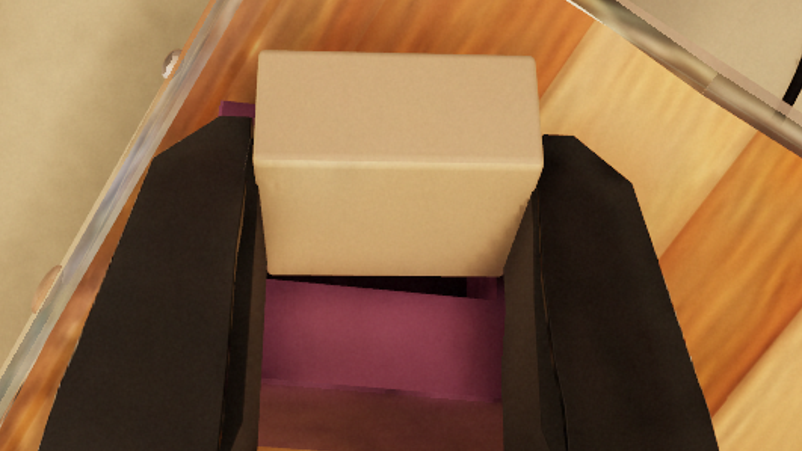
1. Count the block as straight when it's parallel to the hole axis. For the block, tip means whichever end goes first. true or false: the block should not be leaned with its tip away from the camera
true
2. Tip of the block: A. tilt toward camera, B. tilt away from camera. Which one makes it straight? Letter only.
A
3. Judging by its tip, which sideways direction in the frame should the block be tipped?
Left
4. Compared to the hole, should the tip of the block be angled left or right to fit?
Left.
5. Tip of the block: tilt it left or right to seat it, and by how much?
Left by 3.9°
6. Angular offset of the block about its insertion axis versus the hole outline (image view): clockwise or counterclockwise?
counterclockwise
